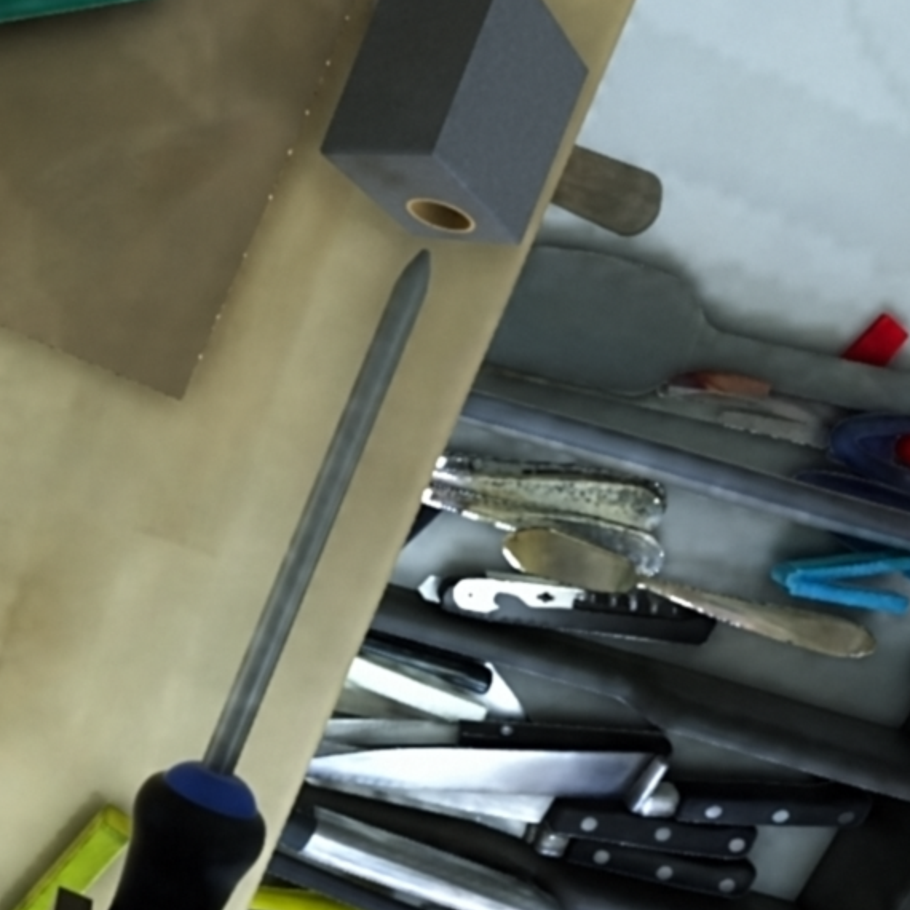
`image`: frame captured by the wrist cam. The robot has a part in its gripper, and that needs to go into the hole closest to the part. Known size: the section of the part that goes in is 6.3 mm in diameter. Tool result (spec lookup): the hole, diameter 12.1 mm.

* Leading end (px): (426, 250)
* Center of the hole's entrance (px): (440, 215)
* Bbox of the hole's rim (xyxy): [410, 200, 470, 230]
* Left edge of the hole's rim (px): (410, 205)
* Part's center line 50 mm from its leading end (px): (324, 504)
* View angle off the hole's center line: 70°
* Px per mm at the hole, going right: 5.2
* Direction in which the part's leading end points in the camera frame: [0.37, -0.93, 0.01]
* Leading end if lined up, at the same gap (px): (421, 264)
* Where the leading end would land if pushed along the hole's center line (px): (446, 199)
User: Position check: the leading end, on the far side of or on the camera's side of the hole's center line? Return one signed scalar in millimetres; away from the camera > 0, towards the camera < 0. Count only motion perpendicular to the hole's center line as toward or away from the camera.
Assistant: -9
